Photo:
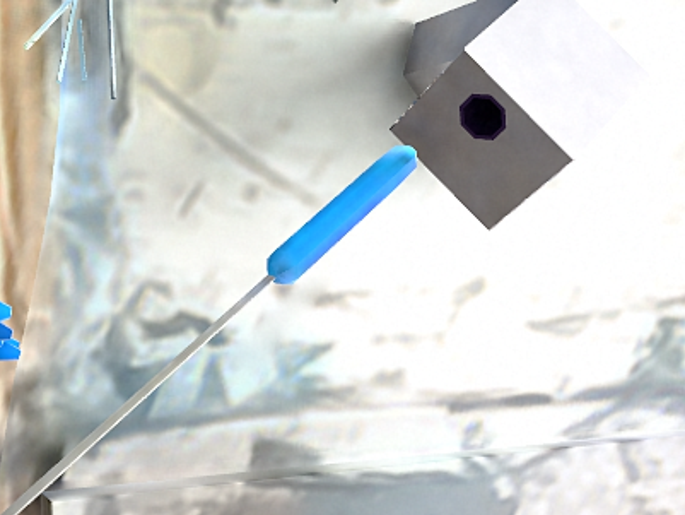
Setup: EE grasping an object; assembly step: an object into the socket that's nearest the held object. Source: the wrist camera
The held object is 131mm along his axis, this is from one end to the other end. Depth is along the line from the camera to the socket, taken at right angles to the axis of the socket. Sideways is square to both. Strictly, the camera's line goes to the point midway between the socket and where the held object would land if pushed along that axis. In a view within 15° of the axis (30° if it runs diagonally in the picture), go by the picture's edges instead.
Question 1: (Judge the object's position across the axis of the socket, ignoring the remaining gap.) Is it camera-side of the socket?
Yes.
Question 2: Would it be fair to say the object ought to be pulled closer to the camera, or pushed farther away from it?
pushed
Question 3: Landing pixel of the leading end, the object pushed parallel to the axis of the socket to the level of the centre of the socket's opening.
(485, 82)
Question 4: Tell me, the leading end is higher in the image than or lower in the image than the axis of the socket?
higher
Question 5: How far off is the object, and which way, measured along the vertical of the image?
4.5 mm toward the top
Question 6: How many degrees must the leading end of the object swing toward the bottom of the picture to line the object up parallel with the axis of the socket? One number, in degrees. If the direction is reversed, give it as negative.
-1
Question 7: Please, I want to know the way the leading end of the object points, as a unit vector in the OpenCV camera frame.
[0.61, -0.56, 0.56]
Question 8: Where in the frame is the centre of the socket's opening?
(482, 117)
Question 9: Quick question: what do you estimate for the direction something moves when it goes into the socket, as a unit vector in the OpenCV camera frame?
[0.60, -0.57, 0.55]
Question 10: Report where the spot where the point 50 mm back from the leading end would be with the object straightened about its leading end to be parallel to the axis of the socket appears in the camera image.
(255, 297)
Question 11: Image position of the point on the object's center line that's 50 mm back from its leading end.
(254, 294)
